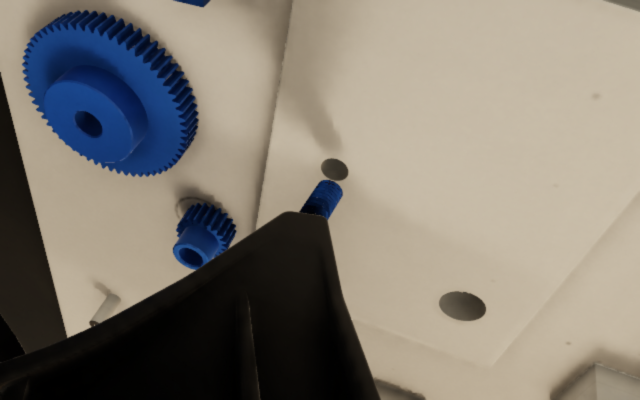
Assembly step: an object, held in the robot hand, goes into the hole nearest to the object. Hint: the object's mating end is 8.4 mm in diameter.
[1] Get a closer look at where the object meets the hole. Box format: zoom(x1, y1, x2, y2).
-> zoom(270, 130, 380, 240)
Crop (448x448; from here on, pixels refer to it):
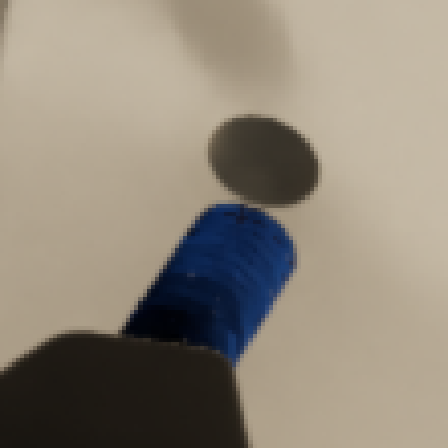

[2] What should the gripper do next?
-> Swing the object's rear end 6.7° right, pivoting on its leading end. Shift the object 1.2 mm left and 2.5 mm away from the camera. Then slide it straight in.
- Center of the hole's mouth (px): (262, 162)
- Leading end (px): (244, 245)
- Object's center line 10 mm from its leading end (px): (192, 326)
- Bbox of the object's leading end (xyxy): [193, 199, 296, 289]
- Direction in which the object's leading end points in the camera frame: [0.39, -0.60, 0.70]
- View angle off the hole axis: 42.5°
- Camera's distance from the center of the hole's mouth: 18.6 cm

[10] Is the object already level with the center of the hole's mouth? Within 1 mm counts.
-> No
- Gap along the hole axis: 11.8 mm
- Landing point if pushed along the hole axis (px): (286, 147)
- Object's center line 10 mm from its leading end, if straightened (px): (206, 335)
